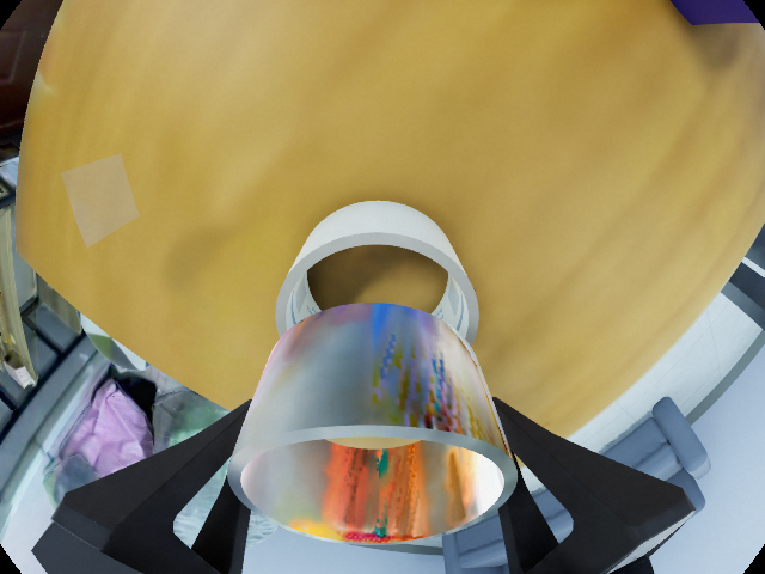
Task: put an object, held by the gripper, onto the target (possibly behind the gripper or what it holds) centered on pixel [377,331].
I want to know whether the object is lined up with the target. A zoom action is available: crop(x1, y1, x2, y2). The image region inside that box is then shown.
crop(120, 70, 560, 510)
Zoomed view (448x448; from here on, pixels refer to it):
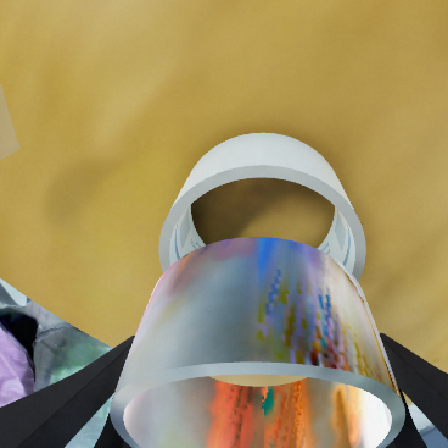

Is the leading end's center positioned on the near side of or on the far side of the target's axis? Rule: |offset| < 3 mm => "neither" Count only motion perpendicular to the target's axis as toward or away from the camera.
far side

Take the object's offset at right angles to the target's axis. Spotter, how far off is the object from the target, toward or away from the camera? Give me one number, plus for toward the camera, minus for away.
-15.1 mm

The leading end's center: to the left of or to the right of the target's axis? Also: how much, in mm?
1.3 mm left

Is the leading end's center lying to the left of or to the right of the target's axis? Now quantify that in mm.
1.3 mm left

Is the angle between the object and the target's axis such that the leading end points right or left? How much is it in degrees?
0.4° left

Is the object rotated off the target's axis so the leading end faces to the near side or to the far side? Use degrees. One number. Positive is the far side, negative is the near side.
2.3
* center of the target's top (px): [262, 265]
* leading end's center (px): [258, 332]
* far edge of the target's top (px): [261, 335]
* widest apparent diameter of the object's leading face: 218 px
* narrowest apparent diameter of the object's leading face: 153 px
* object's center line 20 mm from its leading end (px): [257, 374]
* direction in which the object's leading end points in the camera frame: [-0.02, -0.46, 0.89]
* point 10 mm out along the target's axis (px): [262, 282]
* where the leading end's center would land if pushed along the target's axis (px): [258, 293]
